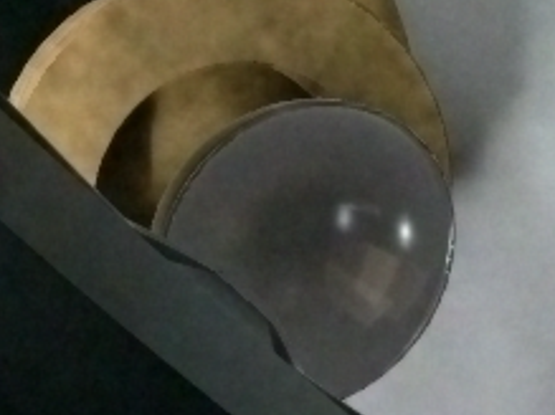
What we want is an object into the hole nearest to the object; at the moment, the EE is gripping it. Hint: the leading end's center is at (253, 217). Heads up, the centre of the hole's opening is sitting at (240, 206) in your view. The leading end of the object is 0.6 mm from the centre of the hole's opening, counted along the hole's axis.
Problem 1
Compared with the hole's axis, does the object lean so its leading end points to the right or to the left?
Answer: Left
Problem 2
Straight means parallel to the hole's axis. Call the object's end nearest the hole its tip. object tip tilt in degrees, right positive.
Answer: -5
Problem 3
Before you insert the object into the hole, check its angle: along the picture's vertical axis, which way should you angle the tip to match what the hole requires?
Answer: Down
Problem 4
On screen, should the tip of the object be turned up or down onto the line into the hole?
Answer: down
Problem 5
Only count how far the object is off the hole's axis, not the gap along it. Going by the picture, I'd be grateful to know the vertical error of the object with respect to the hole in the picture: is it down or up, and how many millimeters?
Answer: Down, 2.0 mm
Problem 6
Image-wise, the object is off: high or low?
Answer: Low
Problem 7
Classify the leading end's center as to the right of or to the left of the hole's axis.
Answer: Right
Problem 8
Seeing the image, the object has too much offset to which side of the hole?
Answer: The right
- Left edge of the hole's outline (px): (92, 214)
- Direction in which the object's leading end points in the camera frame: [-0.38, -0.20, 0.90]
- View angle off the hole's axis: 20 degrees
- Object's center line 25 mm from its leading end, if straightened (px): (300, 249)
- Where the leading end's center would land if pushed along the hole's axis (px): (252, 216)
